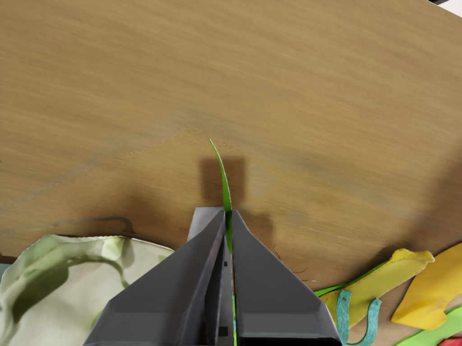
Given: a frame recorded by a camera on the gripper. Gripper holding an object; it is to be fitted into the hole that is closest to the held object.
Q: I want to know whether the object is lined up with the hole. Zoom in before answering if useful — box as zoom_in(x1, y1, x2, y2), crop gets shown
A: zoom_in(180, 190, 280, 290)
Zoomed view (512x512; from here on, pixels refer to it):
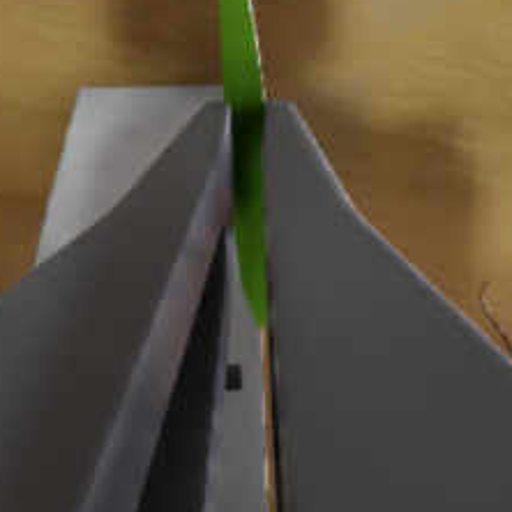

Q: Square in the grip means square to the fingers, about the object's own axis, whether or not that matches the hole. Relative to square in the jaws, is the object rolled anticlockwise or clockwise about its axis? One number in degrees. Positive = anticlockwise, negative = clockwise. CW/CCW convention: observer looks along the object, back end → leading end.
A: 2

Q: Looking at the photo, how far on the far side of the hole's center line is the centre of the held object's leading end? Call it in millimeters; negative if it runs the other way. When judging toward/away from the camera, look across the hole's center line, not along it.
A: -1.2

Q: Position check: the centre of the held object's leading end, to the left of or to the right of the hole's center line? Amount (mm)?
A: 7.1 mm right

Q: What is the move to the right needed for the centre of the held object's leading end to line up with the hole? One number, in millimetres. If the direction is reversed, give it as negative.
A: -7.1

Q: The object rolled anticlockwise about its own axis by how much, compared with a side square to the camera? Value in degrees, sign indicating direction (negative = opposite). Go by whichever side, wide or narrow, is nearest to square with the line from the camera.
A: -5

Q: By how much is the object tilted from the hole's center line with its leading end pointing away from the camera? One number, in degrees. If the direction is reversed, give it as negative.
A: 1

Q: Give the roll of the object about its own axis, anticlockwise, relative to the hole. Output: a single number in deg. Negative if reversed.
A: -1

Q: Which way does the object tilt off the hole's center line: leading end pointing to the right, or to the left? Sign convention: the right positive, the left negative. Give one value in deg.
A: 5

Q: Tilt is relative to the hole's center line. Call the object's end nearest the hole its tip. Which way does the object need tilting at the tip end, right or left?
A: Left

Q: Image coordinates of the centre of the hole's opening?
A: [214, 377]

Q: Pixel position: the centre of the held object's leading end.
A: [265, 320]

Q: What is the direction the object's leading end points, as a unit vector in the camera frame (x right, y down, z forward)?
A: [0.09, 0.91, 0.41]

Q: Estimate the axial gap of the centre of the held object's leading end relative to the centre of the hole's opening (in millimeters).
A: 12.4

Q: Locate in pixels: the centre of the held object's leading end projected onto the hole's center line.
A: [213, 314]

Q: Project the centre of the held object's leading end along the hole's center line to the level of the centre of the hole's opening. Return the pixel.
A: [264, 384]
